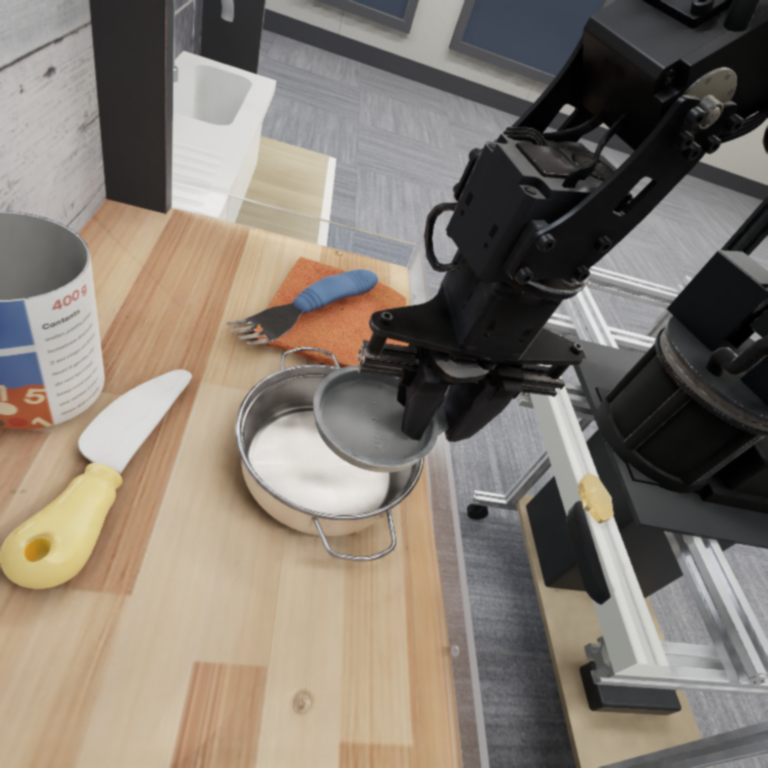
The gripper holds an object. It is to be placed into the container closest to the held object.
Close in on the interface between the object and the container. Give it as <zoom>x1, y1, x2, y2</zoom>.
<zoom>130, 330, 550, 750</zoom>
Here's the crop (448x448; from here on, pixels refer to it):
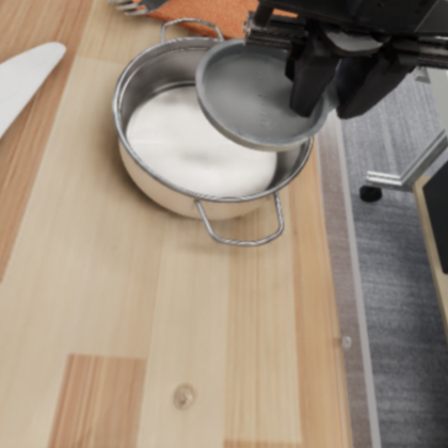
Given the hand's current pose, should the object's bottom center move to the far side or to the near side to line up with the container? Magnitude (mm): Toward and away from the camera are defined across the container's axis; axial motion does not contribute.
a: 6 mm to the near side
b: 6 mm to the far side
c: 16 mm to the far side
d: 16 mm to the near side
a
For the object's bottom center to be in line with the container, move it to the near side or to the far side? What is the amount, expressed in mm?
Near side, 6 mm
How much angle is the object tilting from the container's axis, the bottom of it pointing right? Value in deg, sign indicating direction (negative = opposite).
0
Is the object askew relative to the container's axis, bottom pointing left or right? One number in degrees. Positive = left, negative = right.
0
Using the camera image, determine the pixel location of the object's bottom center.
(259, 98)
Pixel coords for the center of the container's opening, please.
(218, 108)
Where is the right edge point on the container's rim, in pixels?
(308, 145)
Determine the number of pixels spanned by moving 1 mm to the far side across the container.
1.6
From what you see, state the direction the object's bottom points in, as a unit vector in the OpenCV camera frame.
[-0.29, 0.67, 0.68]
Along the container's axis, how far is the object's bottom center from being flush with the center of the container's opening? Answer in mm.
11 mm
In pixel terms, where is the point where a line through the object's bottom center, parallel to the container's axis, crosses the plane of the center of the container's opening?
(253, 112)
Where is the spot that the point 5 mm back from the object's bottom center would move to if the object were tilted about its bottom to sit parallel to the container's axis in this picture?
(262, 91)
